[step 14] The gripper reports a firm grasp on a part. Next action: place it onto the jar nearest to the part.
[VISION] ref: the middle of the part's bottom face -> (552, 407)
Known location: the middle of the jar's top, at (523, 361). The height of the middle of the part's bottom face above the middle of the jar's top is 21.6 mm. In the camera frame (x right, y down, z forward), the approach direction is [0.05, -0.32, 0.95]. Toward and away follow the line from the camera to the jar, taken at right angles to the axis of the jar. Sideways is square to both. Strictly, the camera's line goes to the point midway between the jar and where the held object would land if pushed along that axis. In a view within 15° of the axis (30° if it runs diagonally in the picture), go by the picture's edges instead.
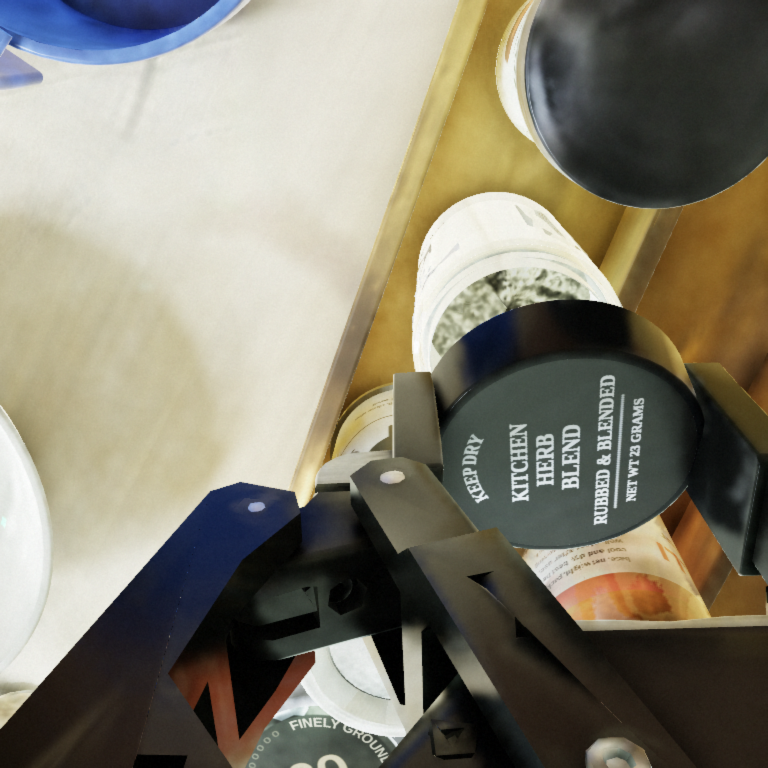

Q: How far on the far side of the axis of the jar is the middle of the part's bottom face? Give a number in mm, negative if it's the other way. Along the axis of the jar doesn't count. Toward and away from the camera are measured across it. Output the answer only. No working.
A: 3
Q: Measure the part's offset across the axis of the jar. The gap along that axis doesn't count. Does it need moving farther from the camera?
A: No.
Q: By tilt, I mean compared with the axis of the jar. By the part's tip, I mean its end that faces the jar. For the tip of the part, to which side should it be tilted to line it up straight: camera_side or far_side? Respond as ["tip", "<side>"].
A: ["tip", "far_side"]
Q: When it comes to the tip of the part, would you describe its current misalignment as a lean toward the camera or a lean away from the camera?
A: Toward
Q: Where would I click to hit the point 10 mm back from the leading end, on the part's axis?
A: (561, 444)
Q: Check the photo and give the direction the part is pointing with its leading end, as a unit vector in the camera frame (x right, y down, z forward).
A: [-0.02, -0.63, 0.77]
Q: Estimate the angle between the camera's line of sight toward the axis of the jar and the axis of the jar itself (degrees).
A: 18°
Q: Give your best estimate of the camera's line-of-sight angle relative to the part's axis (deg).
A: 42°
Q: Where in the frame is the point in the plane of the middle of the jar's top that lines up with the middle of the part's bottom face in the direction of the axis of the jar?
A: (539, 371)
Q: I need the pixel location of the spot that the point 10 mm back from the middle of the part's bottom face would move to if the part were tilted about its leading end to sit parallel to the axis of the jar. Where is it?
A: (559, 427)
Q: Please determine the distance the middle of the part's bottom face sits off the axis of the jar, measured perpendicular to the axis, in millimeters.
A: 4 mm
